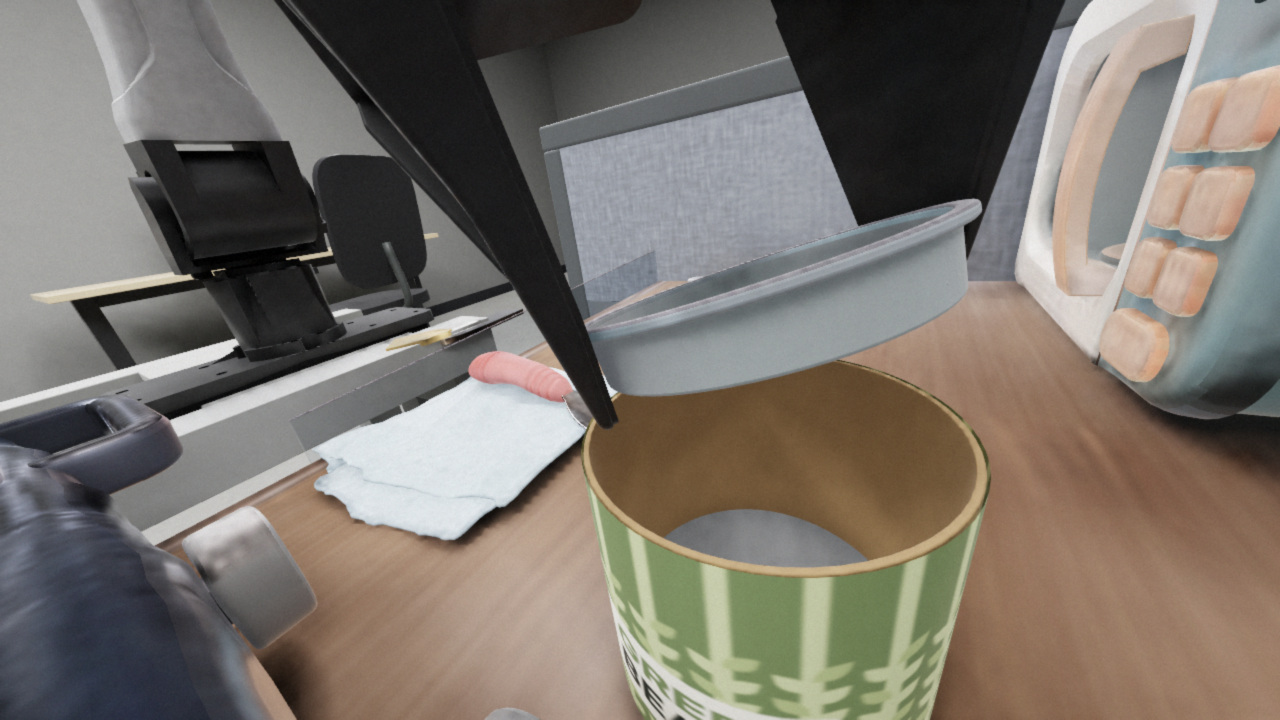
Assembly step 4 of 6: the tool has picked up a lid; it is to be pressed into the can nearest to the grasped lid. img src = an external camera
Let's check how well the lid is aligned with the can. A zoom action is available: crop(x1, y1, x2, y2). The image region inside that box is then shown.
crop(620, 60, 1280, 720)
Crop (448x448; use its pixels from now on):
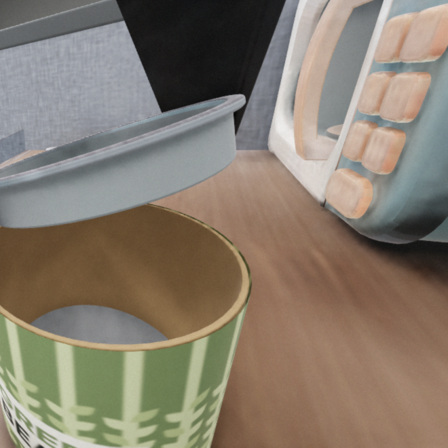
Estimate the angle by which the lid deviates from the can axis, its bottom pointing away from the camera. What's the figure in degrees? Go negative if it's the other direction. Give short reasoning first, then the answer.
If it were straight, the lid would be seen about 71° from end-on
It's seen about 79° from end-on
Its top leans 79 - 71 = 8° farther from the camera, so its bottom points closer to the camera
Answer: -8
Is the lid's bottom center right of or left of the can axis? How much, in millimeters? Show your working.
Bottom at [96, 182], can at [93, 244]
Gap along the axis ≈ 14.4 mm
Pushed straight in, it lands at [97, 230]
Its miss has a component of 3.5 px right
Scale that way ≈ 3.82 px/mm
Offset = 3.5 / 3.82 = 0.9 mm
Answer: 0.9 mm right
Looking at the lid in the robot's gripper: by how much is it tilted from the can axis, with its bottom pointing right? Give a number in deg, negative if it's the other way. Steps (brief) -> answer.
Bottom at [96, 182]
10 mm back along its center line: [85, 146]
If it were straight, that would be at [95, 145]
The difference has a component of 10.0 px left
At about 4.07 px/mm, that's 10.0 / 4.07 = 2.5 mm
Its top leans asin(2.5 / 10) = 14° that way, so its bottom points right
Answer: 14
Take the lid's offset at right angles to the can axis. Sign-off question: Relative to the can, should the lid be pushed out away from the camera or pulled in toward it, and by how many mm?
In toward the camera, 8.0 mm
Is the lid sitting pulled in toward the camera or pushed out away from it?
Pushed out away from the camera, 8.0 mm.
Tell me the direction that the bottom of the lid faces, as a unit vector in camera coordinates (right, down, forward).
[0.33, 0.93, 0.18]
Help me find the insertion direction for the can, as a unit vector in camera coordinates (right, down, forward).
[0.13, 0.92, 0.38]
